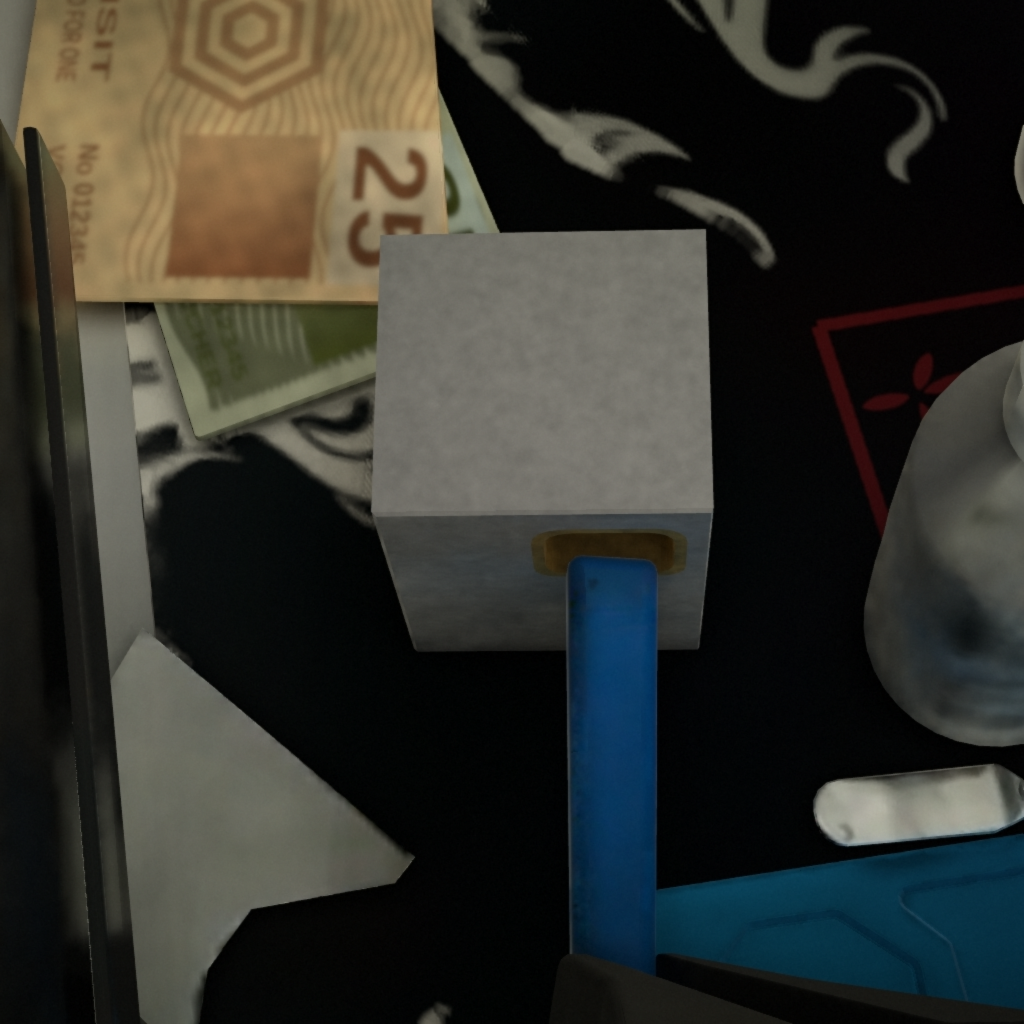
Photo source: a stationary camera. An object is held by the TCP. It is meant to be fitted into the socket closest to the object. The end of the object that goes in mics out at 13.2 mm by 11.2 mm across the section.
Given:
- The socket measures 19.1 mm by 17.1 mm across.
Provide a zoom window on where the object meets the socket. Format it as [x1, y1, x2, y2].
[360, 430, 860, 930]
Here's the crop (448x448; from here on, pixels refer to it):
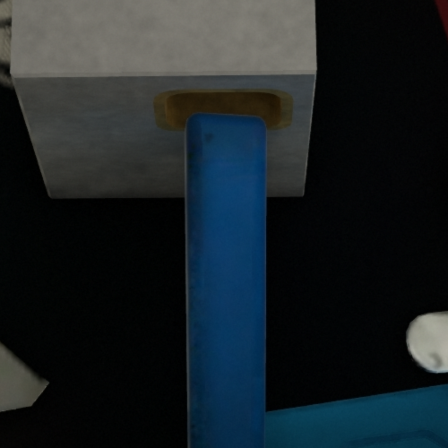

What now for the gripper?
Tilt the object's rear end 5° nearer to the camera, pivoting on its leading end. Turn it 4° anticlockwise, as seen from its rear end. Then slide it straight in.

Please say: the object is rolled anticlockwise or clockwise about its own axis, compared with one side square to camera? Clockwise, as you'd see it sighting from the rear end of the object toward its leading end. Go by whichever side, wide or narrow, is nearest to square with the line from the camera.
Clockwise
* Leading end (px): (224, 117)
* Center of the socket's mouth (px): (223, 110)
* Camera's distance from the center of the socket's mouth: 31.6 cm
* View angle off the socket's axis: 70°
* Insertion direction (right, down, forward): [0.01, -0.93, 0.36]
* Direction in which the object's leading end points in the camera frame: [0.01, -0.96, 0.27]
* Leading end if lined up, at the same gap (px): (223, 117)
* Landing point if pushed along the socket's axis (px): (224, 110)
